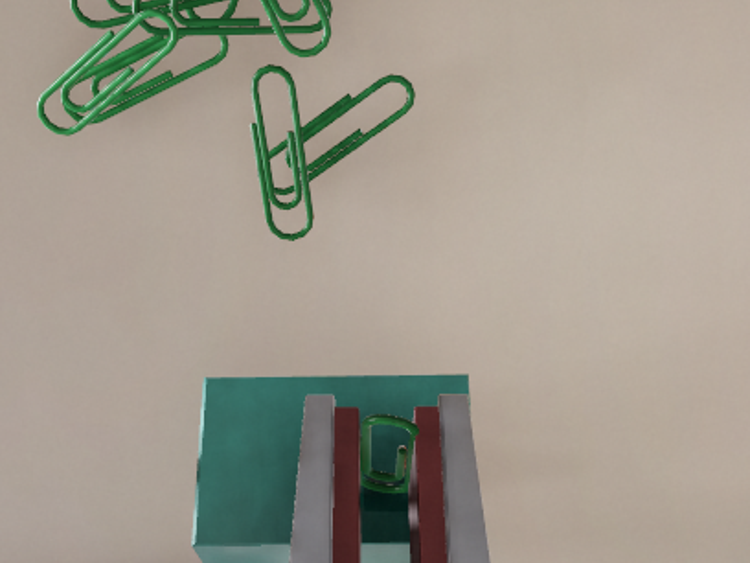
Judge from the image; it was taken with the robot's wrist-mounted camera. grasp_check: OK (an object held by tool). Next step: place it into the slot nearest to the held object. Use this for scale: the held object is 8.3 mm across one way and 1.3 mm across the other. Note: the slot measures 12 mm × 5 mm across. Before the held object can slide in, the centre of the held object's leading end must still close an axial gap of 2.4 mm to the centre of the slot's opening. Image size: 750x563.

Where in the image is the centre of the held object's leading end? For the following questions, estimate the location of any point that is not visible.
(383, 489)
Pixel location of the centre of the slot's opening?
(397, 494)
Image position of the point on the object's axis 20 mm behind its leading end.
(385, 444)
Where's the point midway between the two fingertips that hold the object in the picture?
(385, 447)
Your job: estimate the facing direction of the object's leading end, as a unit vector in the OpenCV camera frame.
[0.03, 0.41, 0.91]
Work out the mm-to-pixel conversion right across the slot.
6.8
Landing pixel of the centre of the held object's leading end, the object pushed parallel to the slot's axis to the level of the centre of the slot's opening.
(383, 494)
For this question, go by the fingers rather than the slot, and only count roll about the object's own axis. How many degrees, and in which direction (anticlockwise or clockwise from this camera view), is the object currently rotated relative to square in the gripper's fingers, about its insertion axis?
10°, clockwise
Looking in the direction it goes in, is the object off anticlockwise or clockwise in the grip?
clockwise
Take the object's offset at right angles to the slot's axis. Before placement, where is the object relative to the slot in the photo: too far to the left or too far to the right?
It's too far to the left.
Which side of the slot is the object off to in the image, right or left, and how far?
Left, 2.1 mm
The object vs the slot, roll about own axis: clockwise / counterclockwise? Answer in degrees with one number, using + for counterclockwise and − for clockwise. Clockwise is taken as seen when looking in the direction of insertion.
-10
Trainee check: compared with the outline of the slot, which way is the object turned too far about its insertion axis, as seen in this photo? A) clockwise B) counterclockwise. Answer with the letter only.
A
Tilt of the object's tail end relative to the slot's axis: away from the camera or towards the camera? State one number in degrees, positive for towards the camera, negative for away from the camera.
2
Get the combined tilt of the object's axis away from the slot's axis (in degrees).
2
